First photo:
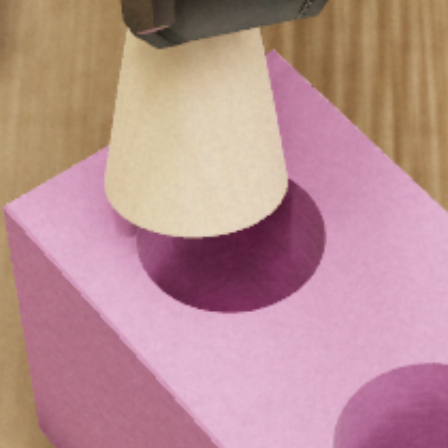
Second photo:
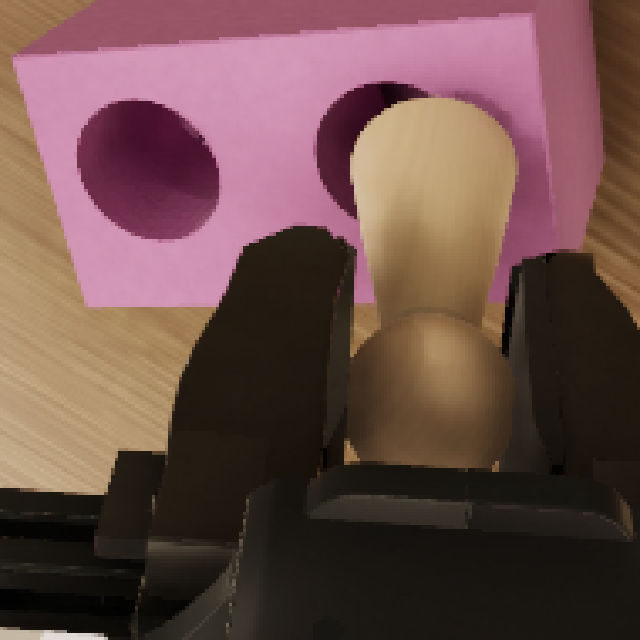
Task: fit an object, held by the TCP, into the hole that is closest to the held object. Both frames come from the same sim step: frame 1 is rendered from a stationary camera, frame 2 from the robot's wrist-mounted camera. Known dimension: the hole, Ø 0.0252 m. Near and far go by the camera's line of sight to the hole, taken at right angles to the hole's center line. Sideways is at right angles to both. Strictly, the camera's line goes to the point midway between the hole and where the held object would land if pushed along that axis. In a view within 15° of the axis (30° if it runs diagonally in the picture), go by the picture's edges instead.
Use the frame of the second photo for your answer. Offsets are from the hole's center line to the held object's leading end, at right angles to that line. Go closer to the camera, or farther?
Farther.

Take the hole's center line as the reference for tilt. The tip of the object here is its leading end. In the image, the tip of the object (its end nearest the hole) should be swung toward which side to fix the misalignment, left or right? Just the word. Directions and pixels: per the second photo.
right

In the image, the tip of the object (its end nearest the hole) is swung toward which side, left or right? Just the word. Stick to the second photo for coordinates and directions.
left

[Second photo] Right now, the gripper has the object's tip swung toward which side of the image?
Left

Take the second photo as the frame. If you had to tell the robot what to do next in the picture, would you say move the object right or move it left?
I'd say move it left.

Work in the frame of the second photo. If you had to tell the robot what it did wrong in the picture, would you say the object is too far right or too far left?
I'd say it's too far right.
